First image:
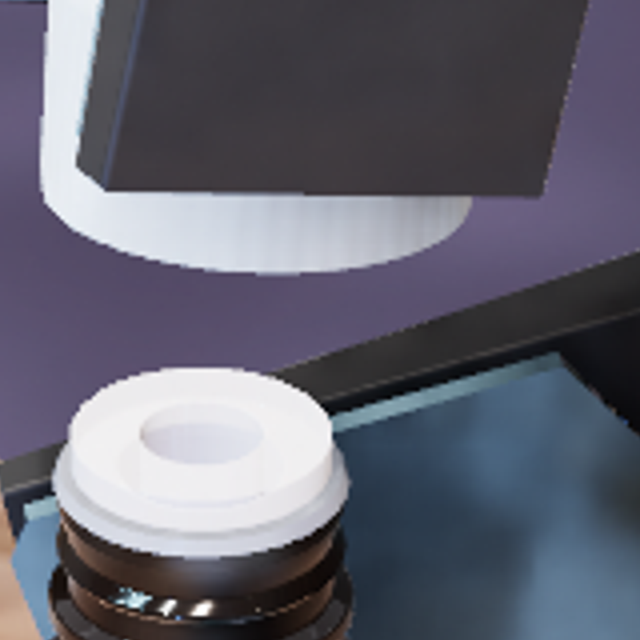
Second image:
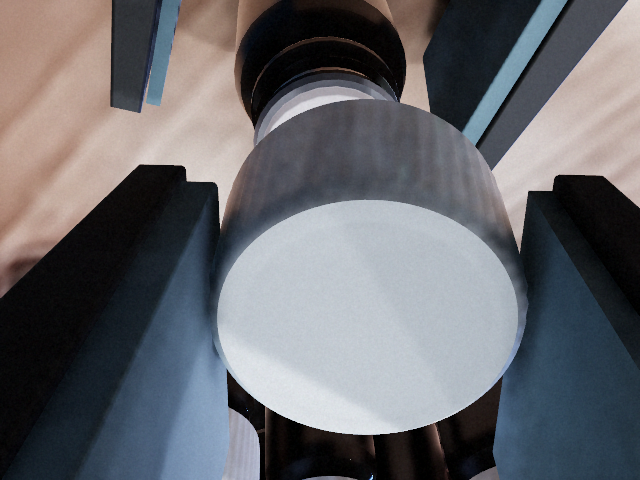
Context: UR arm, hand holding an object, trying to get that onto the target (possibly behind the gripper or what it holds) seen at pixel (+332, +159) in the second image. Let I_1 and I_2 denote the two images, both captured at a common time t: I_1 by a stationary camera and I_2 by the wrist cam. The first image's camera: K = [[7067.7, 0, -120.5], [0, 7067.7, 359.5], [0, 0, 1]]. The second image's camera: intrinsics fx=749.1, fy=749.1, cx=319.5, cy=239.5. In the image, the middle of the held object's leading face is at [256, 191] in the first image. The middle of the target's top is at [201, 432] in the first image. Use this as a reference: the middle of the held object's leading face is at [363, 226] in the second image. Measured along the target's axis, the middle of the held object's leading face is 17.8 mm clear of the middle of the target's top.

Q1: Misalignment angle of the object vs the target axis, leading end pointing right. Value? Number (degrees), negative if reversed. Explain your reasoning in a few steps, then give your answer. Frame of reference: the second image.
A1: Leading end at [363, 226]
10 mm back along its center line: [364, 286]
If it were straight, that would be at [375, 293]
The difference has a component of 9.1 px left
At about 11.28 px/mm, that's 9.1 / 11.28 = 0.8 mm
Its rear end leans asin(0.8 / 10) = 5° that way, so its leading end points right
So: 5
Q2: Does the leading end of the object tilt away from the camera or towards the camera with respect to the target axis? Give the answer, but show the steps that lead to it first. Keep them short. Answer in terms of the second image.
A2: If it were straight, the object would be seen about 37° from end-on
It's seen about 32° from end-on
Its rear end leans 37 - 32 = 5° towards the camera, so its leading end points away from the camera
So: Away
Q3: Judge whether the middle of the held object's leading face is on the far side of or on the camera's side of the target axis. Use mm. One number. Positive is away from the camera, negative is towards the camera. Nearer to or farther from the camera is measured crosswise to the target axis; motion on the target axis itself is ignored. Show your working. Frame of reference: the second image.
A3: The second image: leading end at [363, 226], target at [332, 159]
The first image: leading end at [256, 191], target at [201, 432]
Let g be the gap along the axis, d the offset away from the second image's camera, and s the offset to the right in the second image
s ≈ 2.1 mm
In the second image it looks 7.1 mm out along the axis: 0.53 g + 0.85 d - 0.02 s = 7.1
In the first image it looks 15.2 mm out along the axis: 0.86 g - 0.29 d - 0.42 s = 15.2
Solving: g = 17.8 mm, d = -2.7 mm
So: -2.7
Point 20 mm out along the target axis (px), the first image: [202, 159]
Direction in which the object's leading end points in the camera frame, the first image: [-0.02, 0.92, 0.39]
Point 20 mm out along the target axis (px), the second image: [347, 264]
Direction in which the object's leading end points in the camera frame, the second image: [0.03, -0.54, 0.84]
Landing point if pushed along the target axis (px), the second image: [347, 137]
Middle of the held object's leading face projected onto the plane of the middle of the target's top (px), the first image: [254, 434]
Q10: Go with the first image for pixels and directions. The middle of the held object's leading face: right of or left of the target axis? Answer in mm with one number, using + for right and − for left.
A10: 3.4
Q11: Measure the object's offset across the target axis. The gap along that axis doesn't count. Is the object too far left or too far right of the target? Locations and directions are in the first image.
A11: right
